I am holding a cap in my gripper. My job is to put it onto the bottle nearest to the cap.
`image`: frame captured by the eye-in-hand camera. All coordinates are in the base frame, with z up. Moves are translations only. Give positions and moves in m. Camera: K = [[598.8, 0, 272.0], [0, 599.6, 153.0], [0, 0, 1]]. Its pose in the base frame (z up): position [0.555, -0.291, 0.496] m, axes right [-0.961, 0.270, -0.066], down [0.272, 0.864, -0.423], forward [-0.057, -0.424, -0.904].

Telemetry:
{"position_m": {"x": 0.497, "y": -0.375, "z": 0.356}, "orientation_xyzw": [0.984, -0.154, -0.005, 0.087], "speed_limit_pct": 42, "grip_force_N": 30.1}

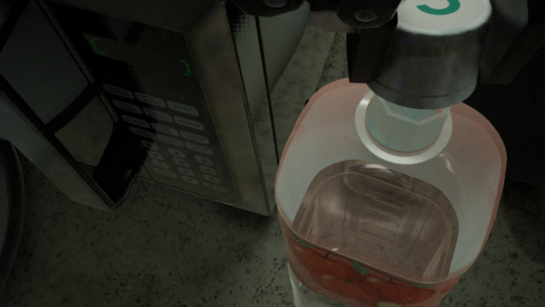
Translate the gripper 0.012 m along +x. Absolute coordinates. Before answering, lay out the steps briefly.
Now at {"x": 0.497, "y": -0.375, "z": 0.356}
Move by {"x": 0.012, "y": 0.000, "z": 0.000}
x: 0.497 + 0.012 = 0.509
y: -0.375 + 0.000 = -0.375
z: 0.356 + 0.000 = 0.356
Final answer: {"x": 0.509, "y": -0.375, "z": 0.356}
